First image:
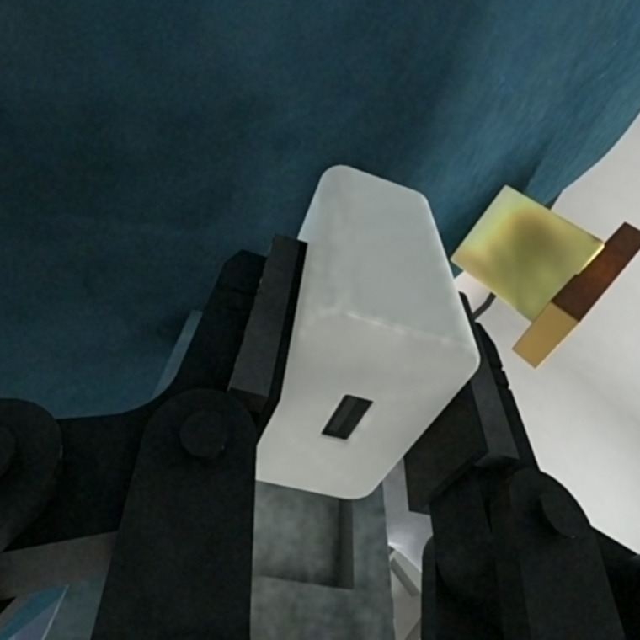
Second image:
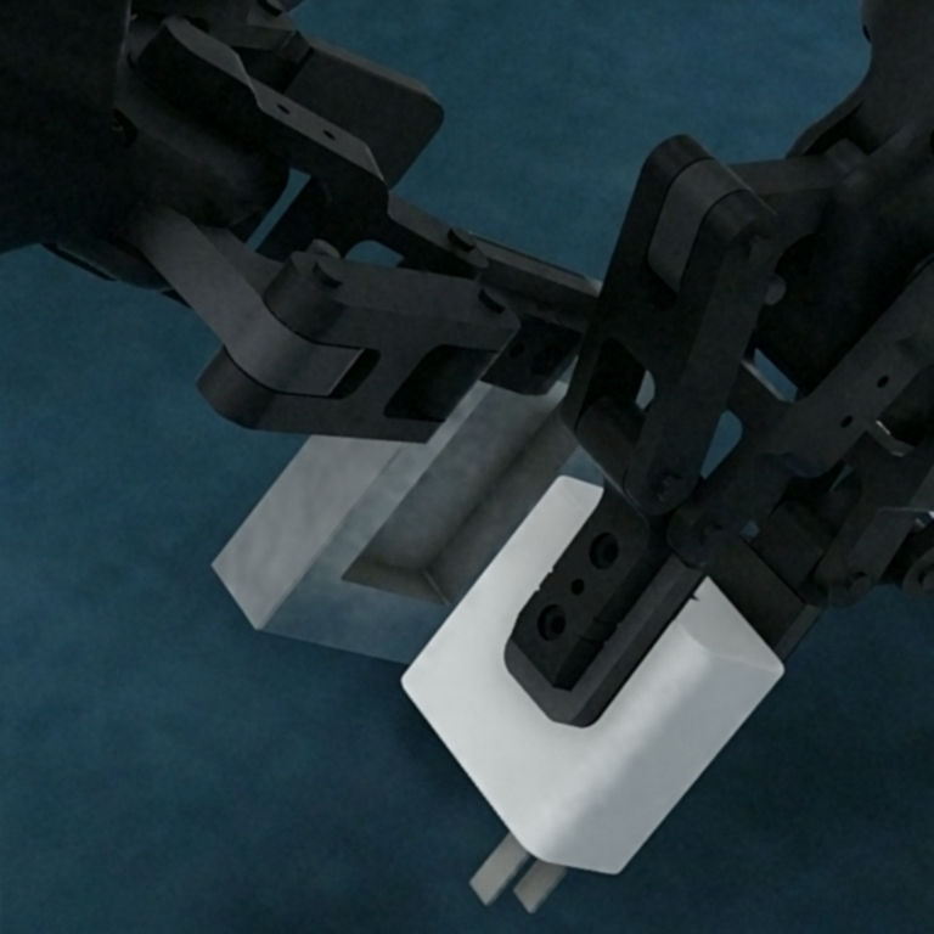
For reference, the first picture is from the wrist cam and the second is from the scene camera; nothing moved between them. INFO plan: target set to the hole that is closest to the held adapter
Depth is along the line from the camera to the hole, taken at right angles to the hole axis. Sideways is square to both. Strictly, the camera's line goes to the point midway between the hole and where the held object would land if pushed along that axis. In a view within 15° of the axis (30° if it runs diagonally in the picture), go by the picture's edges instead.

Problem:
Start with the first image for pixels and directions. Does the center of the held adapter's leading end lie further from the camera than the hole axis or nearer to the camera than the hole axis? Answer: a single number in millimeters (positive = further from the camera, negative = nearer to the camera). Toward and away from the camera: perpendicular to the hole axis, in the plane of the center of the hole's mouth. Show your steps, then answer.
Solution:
The first image: leading end at (309, 387), hole at (295, 455)
The second image: leading end at (517, 586), hole at (477, 489)
Let g be the gap along the axis, d the offset away from the first image's camera, and s the offset to the right in the first image
s ≈ -5.1 mm
In the first image it looks 14.8 mm out along the axis: 0.54 g + 0.84 d + 0.03 s = 14.8
In the second image it looks 18.7 mm out along the axis: 0.82 g + 0.02 d - 0.58 s = 18.7
Solving: g = 19.1 mm, d = 5.5 mm
Answer: 5.5
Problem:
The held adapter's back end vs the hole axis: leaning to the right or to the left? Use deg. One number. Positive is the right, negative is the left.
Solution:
1
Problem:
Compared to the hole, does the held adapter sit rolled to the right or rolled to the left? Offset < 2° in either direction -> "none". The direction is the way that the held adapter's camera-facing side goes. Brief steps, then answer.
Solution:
Across its leading end, its midline runs from (261, 374) to (355, 399)
Matched to the hole, that would run from (261, 375) to (355, 398)
So it's rolled about 0°
Answer: none
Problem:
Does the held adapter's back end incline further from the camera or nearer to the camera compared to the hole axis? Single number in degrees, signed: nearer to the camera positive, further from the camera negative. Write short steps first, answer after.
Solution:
If it were straight, the held adapter would be seen about 41° from end-on
It's seen about 39° from end-on
Its back end leans 41 - 39 = 2° nearer to the camera, so its leading end points further from the camera
Answer: 2
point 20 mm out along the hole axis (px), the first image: (319, 411)
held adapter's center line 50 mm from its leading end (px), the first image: (391, 234)
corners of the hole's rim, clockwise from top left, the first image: (254, 361), (349, 385), (354, 590), (208, 567)
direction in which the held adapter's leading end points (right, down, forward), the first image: [-0.35, 0.78, 0.52]
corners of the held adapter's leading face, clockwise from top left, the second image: (555, 470), (638, 498), (482, 695), (396, 674)
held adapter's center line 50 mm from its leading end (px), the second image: (663, 767)
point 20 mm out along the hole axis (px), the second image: (532, 559)
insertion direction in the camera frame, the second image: [-0.50, -0.64, 0.58]
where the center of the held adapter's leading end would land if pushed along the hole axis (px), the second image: (466, 518)
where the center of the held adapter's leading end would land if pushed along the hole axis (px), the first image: (287, 429)
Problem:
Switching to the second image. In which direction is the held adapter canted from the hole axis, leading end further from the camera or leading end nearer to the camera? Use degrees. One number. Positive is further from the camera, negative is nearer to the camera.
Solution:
1
